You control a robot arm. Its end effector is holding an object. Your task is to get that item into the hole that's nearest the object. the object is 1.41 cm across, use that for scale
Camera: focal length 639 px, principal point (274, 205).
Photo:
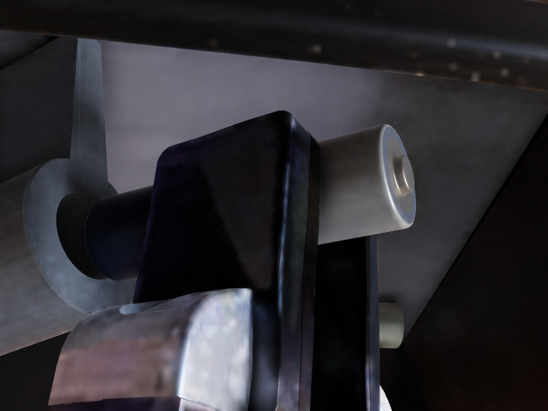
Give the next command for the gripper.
Swing the object's tail end 7 degrees up in the image and 6 degrees away from the camera, pivoting on its leading end. Shift the object 2 mm up in the image and 3 mm towards the camera. Then push it straight in.
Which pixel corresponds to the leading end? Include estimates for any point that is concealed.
(114, 239)
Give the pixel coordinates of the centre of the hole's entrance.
(90, 235)
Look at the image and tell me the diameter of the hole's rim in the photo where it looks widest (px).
93
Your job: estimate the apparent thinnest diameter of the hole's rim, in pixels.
57
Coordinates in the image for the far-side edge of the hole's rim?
(115, 225)
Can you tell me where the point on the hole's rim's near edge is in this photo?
(61, 246)
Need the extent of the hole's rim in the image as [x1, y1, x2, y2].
[56, 191, 121, 279]
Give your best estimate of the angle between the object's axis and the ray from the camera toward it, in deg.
50
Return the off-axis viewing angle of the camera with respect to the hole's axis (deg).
54
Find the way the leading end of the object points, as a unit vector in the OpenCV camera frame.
[-0.88, 0.20, 0.44]
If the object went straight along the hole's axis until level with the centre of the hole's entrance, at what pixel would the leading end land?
(105, 242)
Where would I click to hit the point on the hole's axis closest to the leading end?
(99, 231)
